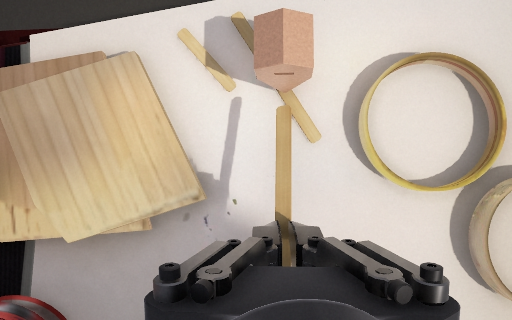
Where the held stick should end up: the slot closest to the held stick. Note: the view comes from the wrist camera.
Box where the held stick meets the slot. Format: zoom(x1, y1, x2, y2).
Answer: zoom(230, 60, 340, 170)
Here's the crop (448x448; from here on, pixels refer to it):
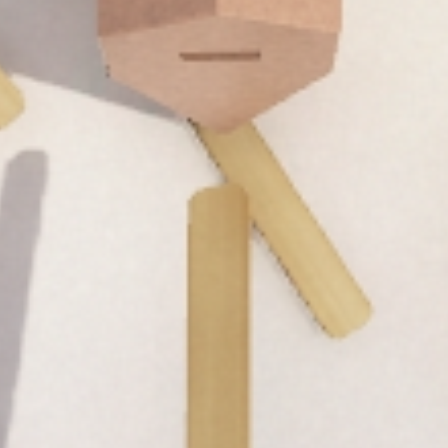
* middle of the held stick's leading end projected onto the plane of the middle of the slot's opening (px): [218, 56]
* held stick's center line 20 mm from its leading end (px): [218, 314]
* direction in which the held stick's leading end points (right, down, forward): [0.02, -0.97, 0.26]

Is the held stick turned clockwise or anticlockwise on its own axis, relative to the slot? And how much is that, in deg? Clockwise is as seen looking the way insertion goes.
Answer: Can't tell exactly from this view: somewhere between 4° clockwise and 26° anticlockwise. I'd look again from closer, or from another side.
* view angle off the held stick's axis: 68°
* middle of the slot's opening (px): [219, 56]
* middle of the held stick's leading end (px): [219, 187]
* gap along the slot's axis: 20.0 mm
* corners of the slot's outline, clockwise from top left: [178, 52], [260, 51], [260, 59], [180, 61]

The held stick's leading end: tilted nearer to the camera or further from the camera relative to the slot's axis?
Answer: further

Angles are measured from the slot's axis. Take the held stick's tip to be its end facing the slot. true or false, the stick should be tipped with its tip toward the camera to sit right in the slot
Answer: true
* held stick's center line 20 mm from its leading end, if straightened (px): [220, 319]
